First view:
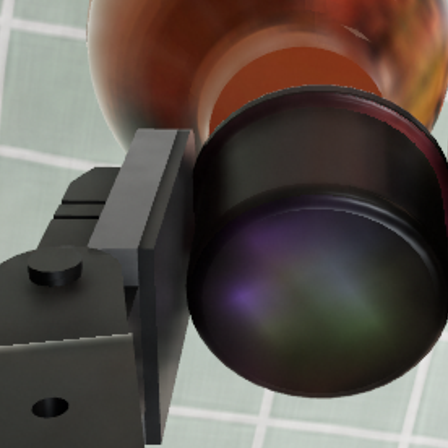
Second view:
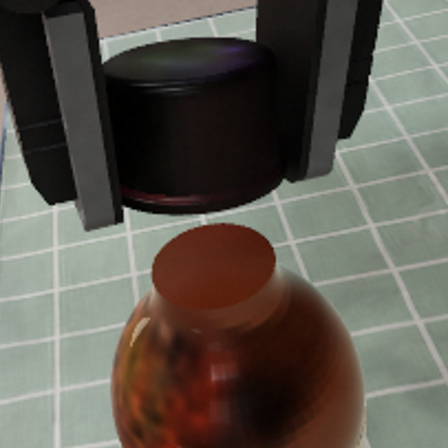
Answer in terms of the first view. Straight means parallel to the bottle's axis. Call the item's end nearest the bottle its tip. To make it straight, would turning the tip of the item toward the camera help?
No
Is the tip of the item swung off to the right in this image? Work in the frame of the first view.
Yes.
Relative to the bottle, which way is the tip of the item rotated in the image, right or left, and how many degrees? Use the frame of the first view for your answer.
Right, 11 degrees
